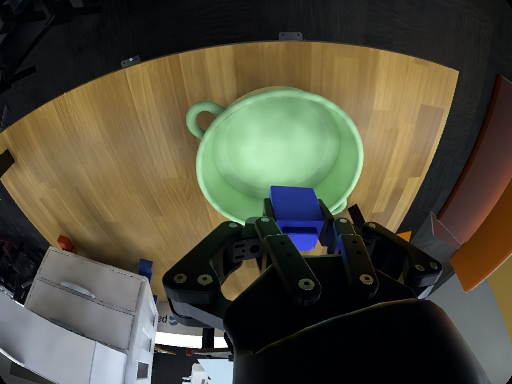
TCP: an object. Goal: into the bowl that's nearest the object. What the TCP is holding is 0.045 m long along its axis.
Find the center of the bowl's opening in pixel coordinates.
[283, 176]
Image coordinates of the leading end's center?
[288, 201]
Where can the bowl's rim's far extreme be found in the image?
[293, 226]
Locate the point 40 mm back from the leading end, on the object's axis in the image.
[296, 237]
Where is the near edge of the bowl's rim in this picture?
[264, 99]
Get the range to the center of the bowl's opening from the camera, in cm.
19.5 cm
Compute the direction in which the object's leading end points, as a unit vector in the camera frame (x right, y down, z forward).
[-0.03, -0.60, 0.80]
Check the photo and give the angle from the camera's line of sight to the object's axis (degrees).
41°
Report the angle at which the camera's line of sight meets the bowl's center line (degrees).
39°
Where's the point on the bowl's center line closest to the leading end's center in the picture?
[286, 195]
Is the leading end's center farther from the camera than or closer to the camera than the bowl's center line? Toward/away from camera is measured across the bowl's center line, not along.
Farther
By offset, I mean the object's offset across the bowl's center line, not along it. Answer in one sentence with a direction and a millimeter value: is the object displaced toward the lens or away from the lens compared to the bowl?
It is displaced 8 mm away from the lens.
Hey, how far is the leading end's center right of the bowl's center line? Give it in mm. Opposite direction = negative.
+1
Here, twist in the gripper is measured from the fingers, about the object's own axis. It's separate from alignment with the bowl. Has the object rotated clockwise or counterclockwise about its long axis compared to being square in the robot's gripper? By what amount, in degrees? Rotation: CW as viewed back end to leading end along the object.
Clockwise, 3°
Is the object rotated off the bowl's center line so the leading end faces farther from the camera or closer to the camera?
Farther
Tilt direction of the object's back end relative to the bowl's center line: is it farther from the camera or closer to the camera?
Closer
